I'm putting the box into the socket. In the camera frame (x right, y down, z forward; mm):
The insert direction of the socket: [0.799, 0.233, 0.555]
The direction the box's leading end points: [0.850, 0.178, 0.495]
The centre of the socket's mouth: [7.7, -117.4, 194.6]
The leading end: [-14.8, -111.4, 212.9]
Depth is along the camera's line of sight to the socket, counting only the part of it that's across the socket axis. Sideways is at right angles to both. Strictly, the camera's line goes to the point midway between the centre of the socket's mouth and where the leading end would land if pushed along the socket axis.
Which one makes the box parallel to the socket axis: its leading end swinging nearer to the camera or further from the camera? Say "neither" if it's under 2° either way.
neither
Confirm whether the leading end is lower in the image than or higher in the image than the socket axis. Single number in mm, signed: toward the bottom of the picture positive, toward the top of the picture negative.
23
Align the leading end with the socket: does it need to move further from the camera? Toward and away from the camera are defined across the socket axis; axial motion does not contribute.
no
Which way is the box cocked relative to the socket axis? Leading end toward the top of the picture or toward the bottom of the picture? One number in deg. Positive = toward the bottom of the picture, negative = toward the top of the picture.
-5
